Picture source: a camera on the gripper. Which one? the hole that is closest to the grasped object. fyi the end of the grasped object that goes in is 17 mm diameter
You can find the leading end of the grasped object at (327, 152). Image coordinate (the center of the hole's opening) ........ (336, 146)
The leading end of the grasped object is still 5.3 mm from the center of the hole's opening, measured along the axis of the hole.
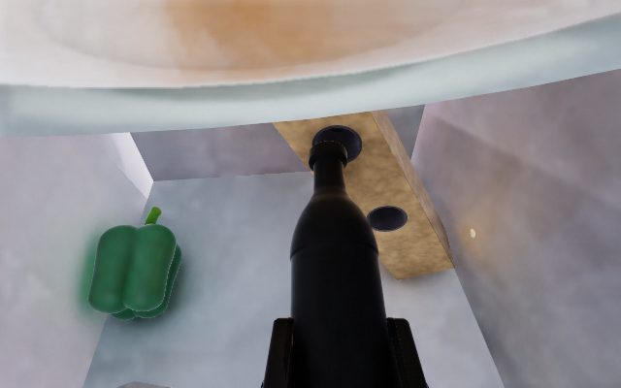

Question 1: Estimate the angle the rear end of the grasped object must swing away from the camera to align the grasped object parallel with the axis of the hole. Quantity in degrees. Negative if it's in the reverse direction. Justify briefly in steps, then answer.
If it were straight, the grasped object would be seen about 40° from end-on
It's seen about 49° from end-on
Its rear end leans 49 - 40 = 9° away from the camera, so its leading end points toward the camera
Final answer: -9
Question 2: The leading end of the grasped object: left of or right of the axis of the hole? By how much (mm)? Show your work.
Leading end at (327, 152), hole at (336, 146)
Gap along the axis ≈ 5.3 mm
Pushed straight in, it lands at (327, 145)
Its miss has a component of 9.2 px left
Scale that way ≈ 2.21 px/mm
Offset = 9.2 / 2.21 = 4.2 mm
Final answer: 4.2 mm left
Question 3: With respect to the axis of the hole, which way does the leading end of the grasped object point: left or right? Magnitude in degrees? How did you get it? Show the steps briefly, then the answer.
Leading end at (327, 152)
50 mm back along its center line: (334, 258)
If it were straight, that would be at (322, 246)
The difference has a component of 12.5 px right
At about 2.86 px/mm, that's 12.5 / 2.86 = 4.4 mm
Its rear end leans asin(4.4 / 50) = 5° that way, so its leading end points left
Final answer: 5° left
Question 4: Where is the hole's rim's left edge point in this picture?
(314, 145)
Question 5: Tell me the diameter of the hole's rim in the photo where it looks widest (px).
44
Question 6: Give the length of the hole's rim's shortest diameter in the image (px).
35
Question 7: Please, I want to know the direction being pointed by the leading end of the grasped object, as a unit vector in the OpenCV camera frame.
[-0.02, -0.83, 0.56]
